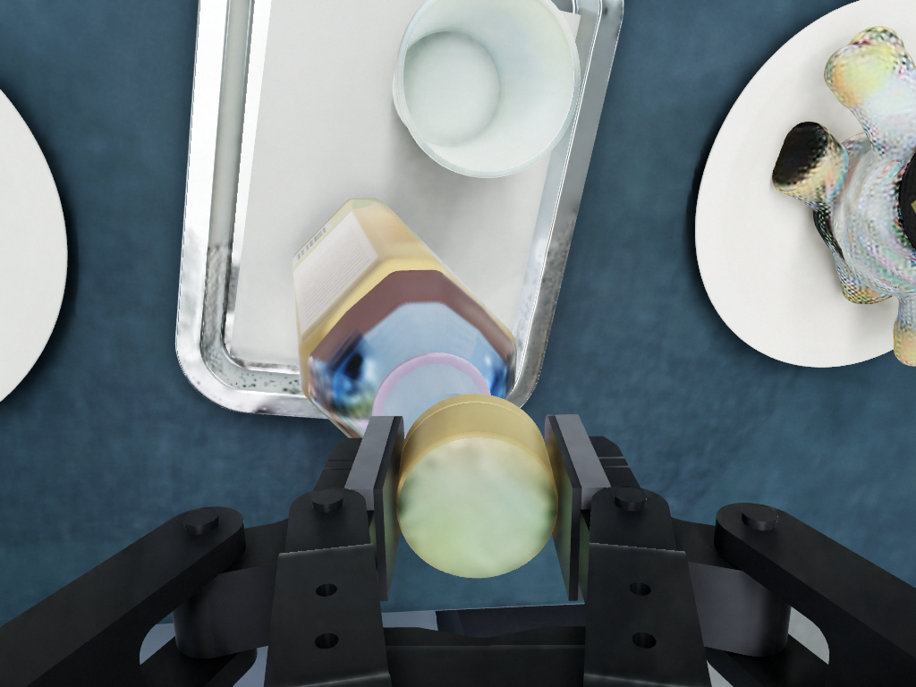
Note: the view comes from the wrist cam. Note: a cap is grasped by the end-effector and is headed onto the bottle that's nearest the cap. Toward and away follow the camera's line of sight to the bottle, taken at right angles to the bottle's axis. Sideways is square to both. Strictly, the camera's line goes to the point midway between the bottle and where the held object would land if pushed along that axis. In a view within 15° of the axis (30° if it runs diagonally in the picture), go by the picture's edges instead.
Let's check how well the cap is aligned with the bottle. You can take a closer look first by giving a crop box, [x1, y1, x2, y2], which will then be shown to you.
[310, 270, 650, 610]
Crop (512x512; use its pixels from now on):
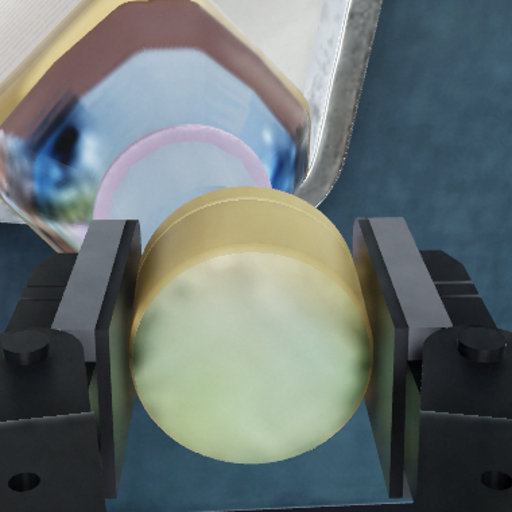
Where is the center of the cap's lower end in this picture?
x=246, y=287
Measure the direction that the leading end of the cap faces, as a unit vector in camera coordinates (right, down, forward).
[0.00, -0.29, 0.96]
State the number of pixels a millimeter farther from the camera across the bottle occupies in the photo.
5.2
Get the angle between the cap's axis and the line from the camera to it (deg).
26
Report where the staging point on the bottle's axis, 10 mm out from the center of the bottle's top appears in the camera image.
x=220, y=287
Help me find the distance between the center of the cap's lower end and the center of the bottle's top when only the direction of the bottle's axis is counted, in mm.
25.1
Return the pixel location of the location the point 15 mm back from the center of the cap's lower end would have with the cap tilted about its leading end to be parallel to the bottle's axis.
x=273, y=340
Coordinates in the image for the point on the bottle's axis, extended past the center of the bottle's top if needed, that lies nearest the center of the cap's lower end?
x=242, y=334
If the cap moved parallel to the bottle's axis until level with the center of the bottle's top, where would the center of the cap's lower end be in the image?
x=210, y=218
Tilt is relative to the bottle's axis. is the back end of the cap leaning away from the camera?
no
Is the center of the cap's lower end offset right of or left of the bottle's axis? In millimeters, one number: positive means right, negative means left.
+3.5
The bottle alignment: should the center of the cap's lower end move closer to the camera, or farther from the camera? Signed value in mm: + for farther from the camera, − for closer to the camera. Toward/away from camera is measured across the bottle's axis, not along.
+6.8
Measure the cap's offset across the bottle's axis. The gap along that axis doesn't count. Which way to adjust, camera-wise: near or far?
Far.
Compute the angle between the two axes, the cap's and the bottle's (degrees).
13
